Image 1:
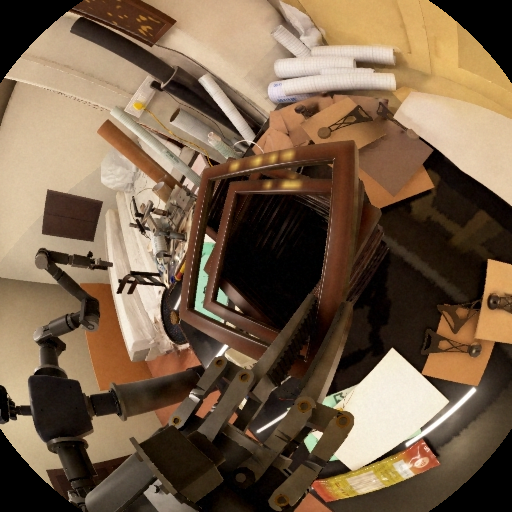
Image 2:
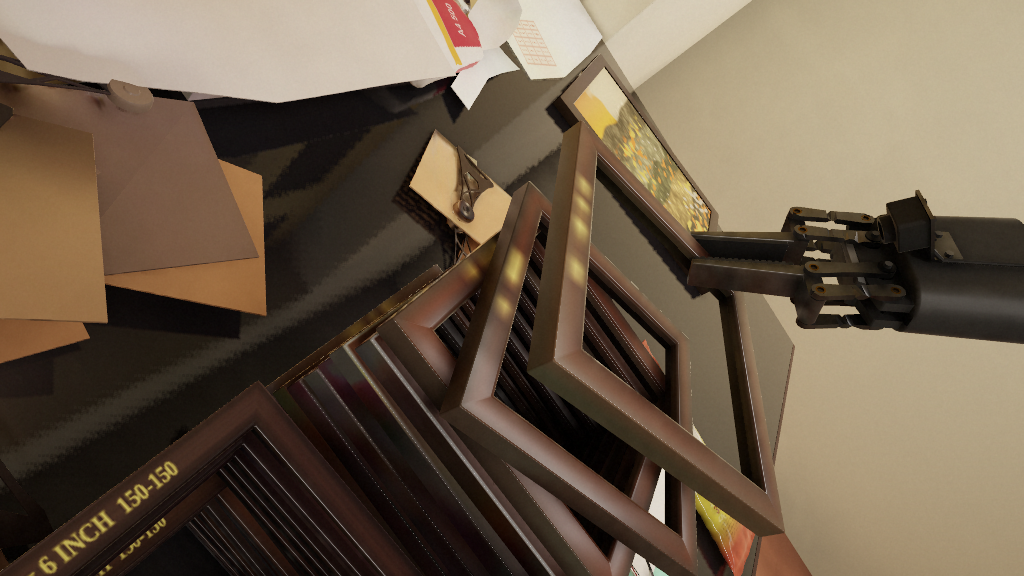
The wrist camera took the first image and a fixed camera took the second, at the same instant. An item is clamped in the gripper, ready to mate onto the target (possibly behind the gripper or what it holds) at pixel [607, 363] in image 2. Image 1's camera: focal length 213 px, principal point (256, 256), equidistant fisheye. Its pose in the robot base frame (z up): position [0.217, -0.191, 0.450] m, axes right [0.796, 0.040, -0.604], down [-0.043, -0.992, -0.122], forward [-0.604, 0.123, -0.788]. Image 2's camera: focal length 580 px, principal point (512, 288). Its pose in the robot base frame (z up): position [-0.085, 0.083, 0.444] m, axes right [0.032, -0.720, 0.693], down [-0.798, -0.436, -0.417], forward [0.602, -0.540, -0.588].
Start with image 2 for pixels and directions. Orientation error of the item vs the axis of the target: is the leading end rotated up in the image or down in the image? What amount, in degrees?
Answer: 0°

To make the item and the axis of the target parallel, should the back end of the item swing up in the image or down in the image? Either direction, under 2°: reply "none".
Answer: none

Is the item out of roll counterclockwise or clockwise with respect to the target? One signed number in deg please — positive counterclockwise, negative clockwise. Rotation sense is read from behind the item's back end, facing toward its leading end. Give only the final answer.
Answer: 4

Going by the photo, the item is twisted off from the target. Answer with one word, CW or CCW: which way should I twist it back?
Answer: CW

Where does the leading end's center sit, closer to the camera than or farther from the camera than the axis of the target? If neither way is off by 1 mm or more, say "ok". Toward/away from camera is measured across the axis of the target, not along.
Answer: farther

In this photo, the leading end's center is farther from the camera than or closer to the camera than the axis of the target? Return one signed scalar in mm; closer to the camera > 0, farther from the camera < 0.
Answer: -6.1
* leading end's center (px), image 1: (255, 250)
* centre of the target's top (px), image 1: (267, 256)
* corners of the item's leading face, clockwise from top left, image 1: (212, 173), (358, 149), (326, 379), (188, 317)
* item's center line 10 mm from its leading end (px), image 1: (248, 248)
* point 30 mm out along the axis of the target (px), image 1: (249, 252)
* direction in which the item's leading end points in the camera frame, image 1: [0.61, 0.11, 0.79]
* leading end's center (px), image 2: (655, 323)
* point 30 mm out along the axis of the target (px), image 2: (649, 345)
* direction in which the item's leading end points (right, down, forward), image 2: [-0.70, 0.41, 0.59]
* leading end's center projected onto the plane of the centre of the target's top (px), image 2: (605, 346)
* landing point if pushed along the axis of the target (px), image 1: (276, 255)
